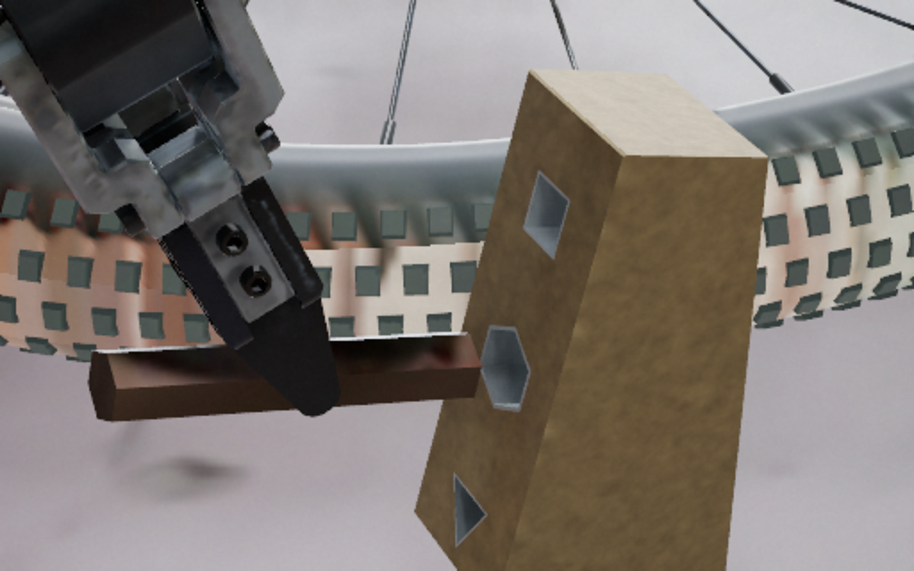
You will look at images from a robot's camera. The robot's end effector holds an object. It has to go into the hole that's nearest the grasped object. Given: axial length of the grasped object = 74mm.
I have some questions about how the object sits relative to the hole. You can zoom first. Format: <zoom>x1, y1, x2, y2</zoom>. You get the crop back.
<zoom>270, 220, 530, 480</zoom>
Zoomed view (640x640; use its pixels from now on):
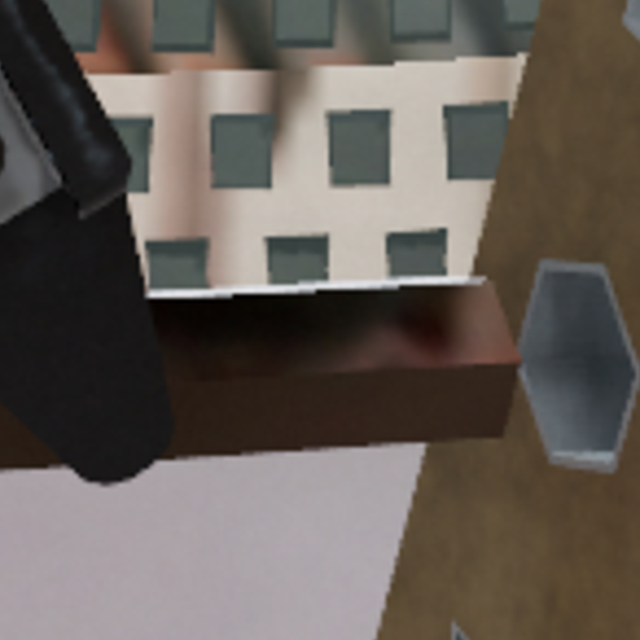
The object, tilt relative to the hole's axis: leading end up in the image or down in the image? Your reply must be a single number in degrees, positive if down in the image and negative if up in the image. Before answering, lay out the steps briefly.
Leading end at (474,356)
20 mm back along its center line: (252,374)
If it were straight, that would be at (251,364)
The difference has a component of 9.7 px down in the image
At about 12.75 px/mm, that's 9.7 / 12.75 = 0.8 mm
Its rear end leans asin(0.8 / 20) = 2° that way, so its leading end points up in the image
Answer: -2
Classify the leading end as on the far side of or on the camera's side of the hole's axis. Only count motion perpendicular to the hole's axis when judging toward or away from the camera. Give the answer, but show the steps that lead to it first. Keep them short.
Leading end at (474,356), hole at (576,365)
Gap along the axis ≈ 8.0 mm
Pushed straight in, it lands at (560,352)
Its miss has a component of 15.7 px away from the camera
Scale that way ≈ 6.22 px/mm
Offset = 15.7 / 6.22 = 2.5 mm
Answer: Far side
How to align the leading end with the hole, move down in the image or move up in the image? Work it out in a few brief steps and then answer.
Leading end at (474,356), hole at (576,365)
Gap along the axis ≈ 8.0 mm
Pushed straight in, it lands at (560,352)
Its miss has a component of 13.1 px up in the image
Scale that way ≈ 12.39 px/mm
Offset = 13.1 / 12.39 = 1.1 mm
Answer: Down
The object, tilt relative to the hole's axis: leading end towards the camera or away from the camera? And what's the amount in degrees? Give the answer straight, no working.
0 degrees
